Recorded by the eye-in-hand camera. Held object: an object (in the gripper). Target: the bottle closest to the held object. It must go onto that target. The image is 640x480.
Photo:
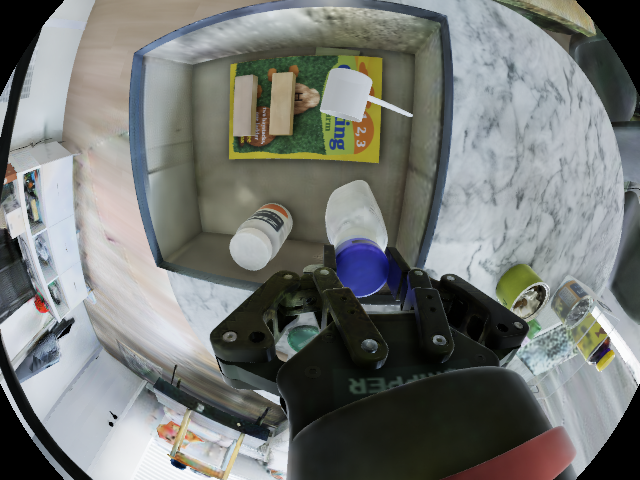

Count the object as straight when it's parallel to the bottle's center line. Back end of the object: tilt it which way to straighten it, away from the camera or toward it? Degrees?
Away from the camera, 6°

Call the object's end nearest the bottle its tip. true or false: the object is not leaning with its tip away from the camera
false

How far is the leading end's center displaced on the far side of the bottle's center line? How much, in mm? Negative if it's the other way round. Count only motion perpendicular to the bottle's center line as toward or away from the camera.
-2.9

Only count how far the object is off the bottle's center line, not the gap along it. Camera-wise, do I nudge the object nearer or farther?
farther
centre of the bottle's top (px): [356, 255]
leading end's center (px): [357, 263]
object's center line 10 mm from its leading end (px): [359, 269]
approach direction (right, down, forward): [0.14, -0.43, 0.89]
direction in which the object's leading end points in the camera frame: [0.01, -0.32, 0.95]
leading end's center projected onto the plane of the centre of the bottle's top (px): [357, 252]
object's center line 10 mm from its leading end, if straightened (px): [357, 270]
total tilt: 10°
